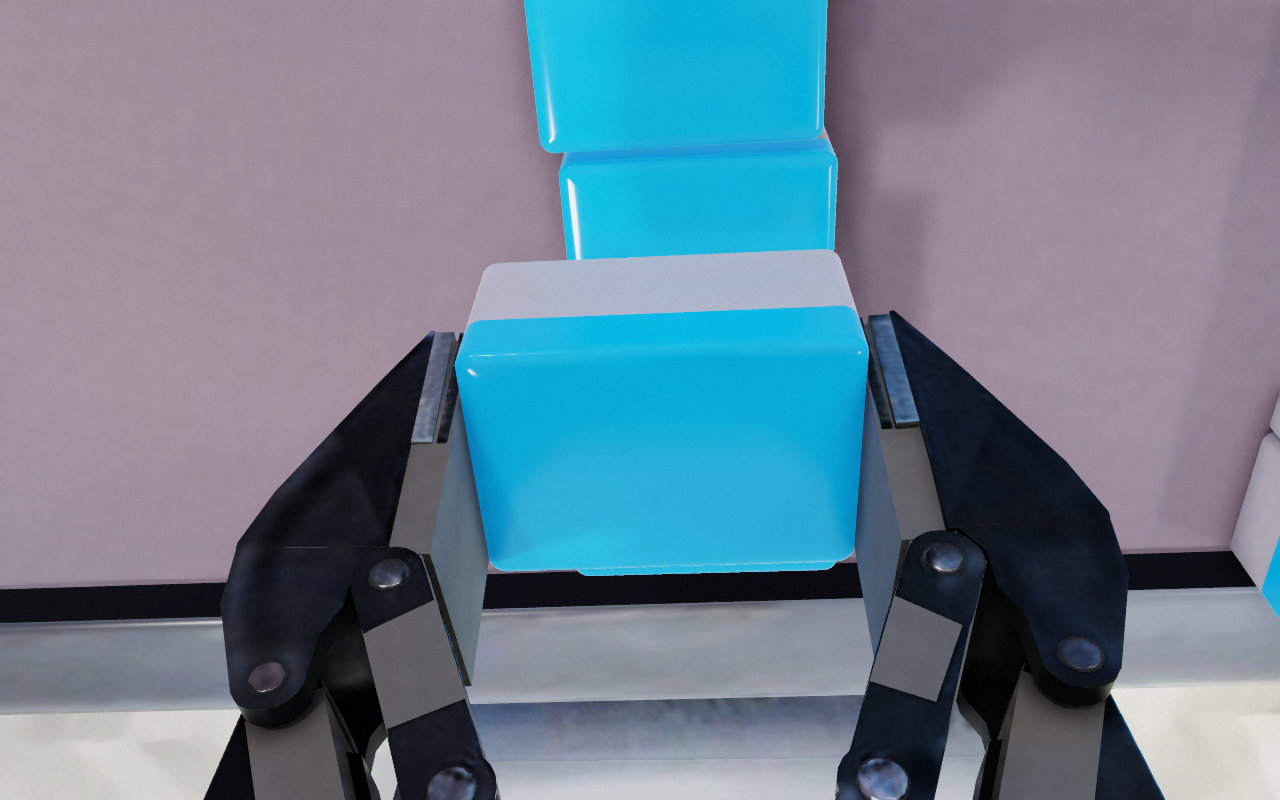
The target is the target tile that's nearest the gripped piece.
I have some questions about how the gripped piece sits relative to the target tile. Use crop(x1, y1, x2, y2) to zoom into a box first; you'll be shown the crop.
crop(450, 170, 990, 710)
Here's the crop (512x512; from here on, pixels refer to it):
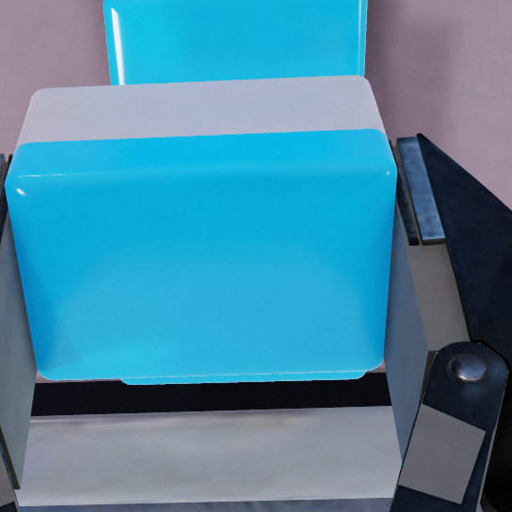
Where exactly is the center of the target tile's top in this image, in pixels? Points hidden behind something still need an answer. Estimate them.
(236, 78)
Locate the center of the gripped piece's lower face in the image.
(204, 181)
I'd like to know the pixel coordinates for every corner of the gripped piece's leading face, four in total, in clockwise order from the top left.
(29, 85), (370, 70), (360, 267), (59, 277)
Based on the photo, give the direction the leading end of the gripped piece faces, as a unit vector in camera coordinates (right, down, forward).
[0.02, -0.55, 0.83]
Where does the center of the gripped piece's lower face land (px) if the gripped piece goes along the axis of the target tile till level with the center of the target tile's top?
(206, 67)
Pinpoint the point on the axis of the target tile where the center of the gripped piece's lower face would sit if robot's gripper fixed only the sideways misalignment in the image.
(241, 194)
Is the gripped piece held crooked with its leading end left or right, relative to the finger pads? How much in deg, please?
0°
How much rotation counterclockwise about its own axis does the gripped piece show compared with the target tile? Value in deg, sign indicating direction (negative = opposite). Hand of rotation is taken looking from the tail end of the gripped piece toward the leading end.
0
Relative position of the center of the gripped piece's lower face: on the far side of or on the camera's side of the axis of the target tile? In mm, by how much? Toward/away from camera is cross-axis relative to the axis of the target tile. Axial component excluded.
2.4 mm to the camera's side
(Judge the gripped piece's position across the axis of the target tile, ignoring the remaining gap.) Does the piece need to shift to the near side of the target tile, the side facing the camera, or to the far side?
far
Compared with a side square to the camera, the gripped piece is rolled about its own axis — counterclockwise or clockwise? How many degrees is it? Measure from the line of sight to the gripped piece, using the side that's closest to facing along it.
2° counterclockwise
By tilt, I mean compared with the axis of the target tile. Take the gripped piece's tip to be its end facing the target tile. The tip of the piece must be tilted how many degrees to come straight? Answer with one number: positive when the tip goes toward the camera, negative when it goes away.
-2°
